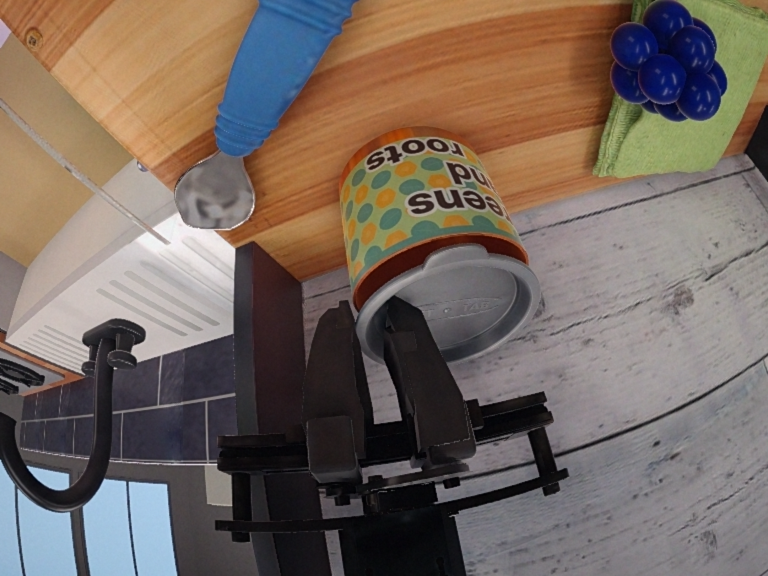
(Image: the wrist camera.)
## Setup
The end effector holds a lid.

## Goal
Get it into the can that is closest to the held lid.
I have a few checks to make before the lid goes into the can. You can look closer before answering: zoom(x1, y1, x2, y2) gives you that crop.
zoom(240, 120, 590, 470)
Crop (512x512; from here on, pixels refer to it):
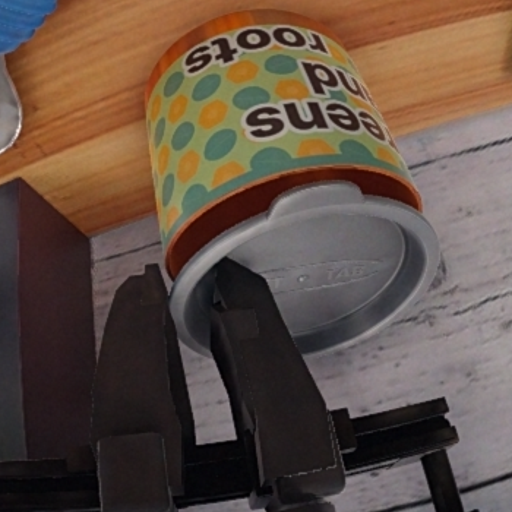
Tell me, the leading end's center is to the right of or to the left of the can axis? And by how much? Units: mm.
Left, 0.5 mm
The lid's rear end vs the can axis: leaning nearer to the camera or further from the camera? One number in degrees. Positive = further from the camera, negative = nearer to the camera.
-9
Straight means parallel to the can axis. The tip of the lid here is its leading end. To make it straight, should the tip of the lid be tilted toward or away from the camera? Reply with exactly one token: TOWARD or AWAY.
TOWARD
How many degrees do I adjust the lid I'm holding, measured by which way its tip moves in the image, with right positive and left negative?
2°
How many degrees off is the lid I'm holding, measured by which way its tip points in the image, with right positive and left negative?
-2°
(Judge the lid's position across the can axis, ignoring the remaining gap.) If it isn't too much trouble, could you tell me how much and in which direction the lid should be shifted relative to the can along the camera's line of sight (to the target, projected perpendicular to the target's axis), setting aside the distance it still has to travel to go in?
3.8 mm toward the camera
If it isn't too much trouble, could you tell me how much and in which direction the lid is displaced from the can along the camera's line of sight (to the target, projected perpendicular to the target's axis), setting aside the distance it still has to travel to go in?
3.8 mm away from the camera
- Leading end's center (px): [302, 277]
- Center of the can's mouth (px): [297, 249]
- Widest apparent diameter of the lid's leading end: 223 px
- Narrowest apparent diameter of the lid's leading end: 125 px
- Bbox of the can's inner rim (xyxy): [169, 169, 418, 303]
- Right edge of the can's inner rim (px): [418, 216]
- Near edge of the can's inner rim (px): [277, 177]
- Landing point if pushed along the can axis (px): [297, 256]
